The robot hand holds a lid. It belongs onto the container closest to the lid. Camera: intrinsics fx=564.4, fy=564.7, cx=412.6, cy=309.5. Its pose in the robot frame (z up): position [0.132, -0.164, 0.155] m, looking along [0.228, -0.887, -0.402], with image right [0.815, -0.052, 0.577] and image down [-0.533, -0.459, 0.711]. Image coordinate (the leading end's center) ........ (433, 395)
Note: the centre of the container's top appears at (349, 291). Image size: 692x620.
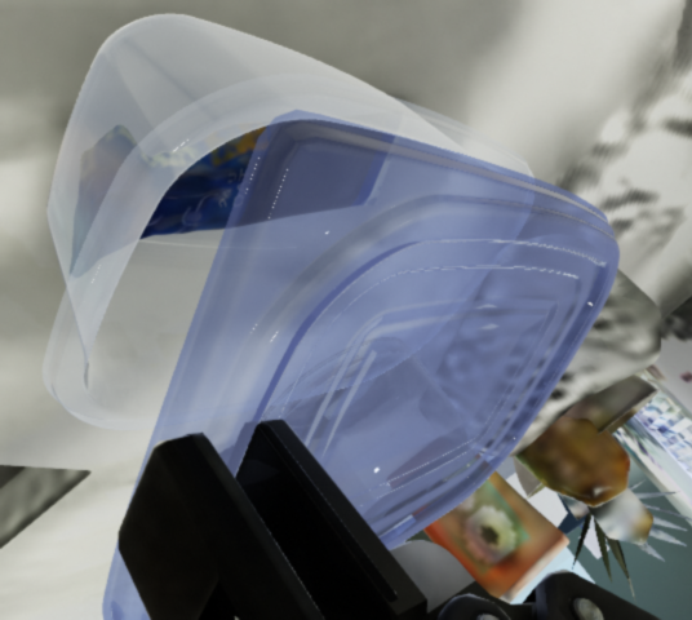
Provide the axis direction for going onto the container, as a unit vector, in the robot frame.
[0.00, 0.00, -1.00]
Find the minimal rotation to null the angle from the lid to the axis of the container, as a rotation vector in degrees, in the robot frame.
[8, -10, 0]
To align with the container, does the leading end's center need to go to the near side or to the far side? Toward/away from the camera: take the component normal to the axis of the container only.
Far side
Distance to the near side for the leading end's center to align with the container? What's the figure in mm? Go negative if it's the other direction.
-6.8
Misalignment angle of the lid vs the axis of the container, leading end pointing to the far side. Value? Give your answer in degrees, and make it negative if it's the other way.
6
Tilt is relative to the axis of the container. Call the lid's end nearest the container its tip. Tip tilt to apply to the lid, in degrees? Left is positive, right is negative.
-12°
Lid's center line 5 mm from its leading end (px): (447, 406)
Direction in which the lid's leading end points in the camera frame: [-0.70, -0.53, 0.48]
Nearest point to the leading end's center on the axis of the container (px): (434, 403)
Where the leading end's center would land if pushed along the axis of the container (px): (345, 280)
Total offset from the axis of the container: 6.9 mm
